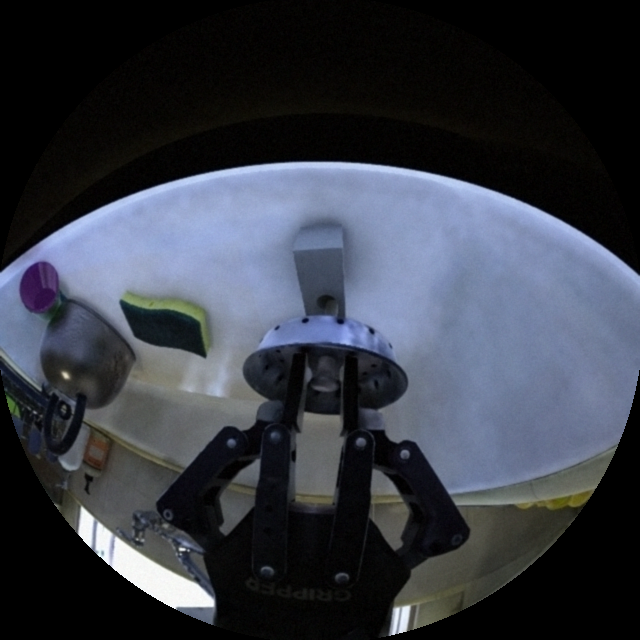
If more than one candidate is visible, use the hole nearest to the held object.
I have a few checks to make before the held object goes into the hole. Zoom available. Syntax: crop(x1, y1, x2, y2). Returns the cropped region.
crop(280, 250, 380, 350)
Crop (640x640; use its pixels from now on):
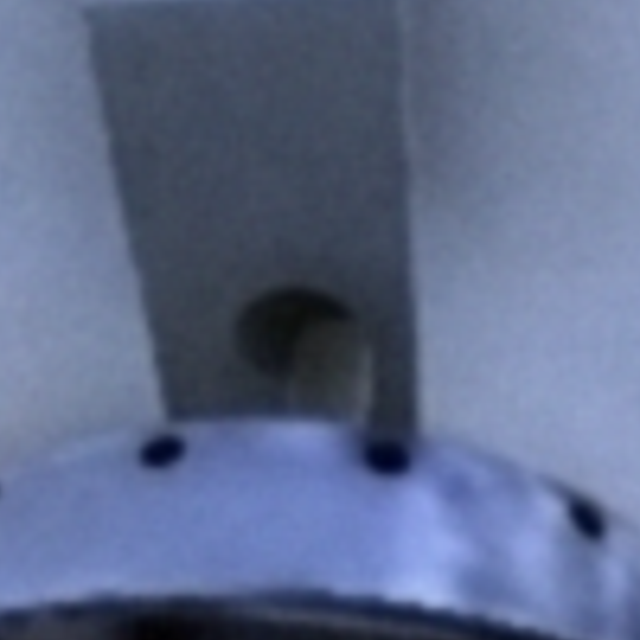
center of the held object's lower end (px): [334, 340]
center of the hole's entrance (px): [297, 337]
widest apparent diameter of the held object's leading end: 75 px
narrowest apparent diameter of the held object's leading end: 54 px
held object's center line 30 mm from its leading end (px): [312, 574]
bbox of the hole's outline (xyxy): [233, 288, 361, 382]
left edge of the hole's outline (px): [232, 333]
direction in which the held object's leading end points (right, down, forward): [0.10, -0.75, 0.66]
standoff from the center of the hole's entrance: 2.3 mm
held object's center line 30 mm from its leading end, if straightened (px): [324, 570]
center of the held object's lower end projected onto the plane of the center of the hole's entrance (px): [334, 325]
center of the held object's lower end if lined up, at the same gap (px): [296, 351]

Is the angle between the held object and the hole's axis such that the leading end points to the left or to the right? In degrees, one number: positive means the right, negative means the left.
2.0

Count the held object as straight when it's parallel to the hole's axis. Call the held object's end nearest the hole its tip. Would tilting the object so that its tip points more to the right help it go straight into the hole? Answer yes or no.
no
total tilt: 2.4°
